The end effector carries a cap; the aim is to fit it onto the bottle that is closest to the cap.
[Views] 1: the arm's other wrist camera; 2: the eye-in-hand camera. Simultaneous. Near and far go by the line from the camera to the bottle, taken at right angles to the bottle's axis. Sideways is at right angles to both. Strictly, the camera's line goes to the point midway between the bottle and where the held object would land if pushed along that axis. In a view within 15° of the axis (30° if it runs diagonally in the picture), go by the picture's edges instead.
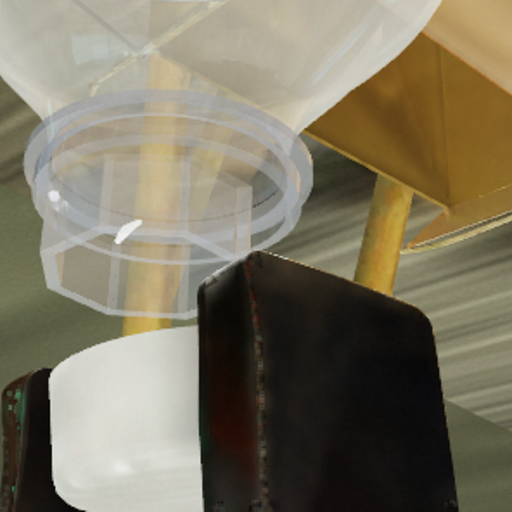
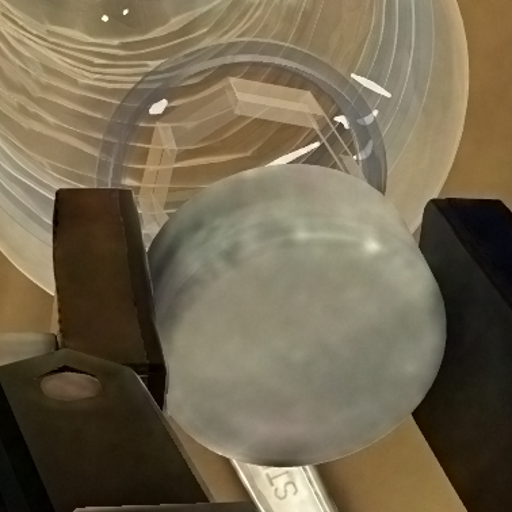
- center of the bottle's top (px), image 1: [145, 276]
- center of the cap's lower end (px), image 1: [186, 370]
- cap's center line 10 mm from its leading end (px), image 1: [200, 475]
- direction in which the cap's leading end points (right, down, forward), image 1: [-0.08, -0.88, 0.46]
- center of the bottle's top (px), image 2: [255, 207]
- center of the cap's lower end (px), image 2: [277, 288]
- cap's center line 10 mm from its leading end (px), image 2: [296, 352]
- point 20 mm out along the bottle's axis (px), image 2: [287, 290]
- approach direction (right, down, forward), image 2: [0.00, -0.32, 0.95]
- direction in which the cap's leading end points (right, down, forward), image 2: [-0.03, -0.49, 0.87]
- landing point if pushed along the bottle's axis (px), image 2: [263, 251]
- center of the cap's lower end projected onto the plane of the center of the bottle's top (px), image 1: [190, 286]

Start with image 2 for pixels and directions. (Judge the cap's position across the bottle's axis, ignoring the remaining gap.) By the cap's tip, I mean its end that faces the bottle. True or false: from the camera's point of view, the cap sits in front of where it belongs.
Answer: False

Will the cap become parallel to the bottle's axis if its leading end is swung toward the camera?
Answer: no

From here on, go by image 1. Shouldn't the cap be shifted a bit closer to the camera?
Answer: Yes

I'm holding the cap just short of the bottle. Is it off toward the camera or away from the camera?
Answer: It's off away from the camera.
